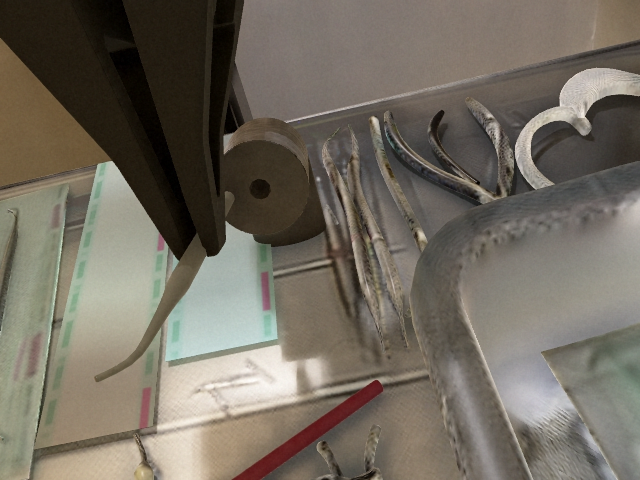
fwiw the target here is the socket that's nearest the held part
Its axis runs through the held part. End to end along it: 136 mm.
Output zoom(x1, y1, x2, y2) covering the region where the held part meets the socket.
zoom(150, 120, 290, 260)
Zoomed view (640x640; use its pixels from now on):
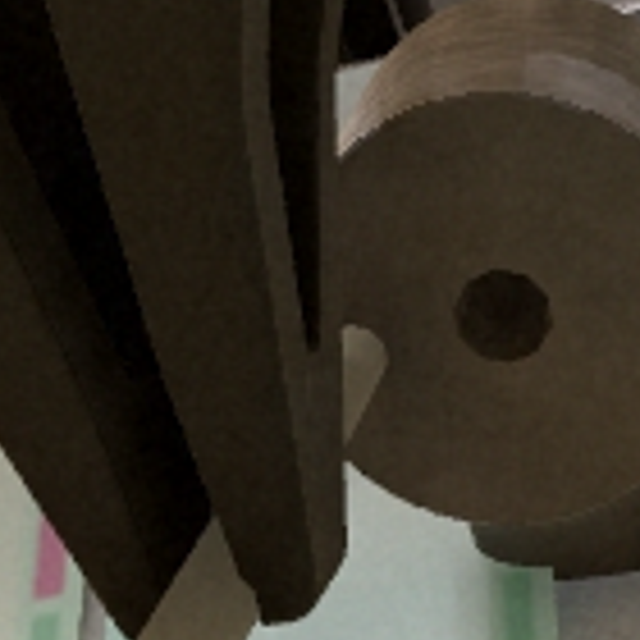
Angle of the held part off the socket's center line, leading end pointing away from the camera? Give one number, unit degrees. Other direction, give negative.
+4
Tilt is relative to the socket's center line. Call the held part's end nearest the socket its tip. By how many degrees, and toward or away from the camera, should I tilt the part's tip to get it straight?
4 degrees, toward the camera.
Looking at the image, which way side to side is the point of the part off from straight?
Right
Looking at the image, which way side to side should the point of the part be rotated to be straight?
Left
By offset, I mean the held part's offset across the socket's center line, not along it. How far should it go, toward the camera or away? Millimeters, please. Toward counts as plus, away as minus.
+6.4 mm
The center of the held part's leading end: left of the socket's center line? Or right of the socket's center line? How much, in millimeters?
left, 10.3 mm
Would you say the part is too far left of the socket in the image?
Yes
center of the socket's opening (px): (503, 316)
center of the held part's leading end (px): (355, 356)
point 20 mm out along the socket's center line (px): (486, 388)
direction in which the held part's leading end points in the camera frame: [-0.02, -0.28, 0.96]
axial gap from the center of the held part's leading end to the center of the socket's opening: 1.9 mm
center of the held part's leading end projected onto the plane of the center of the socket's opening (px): (357, 349)
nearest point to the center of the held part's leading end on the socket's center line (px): (501, 322)
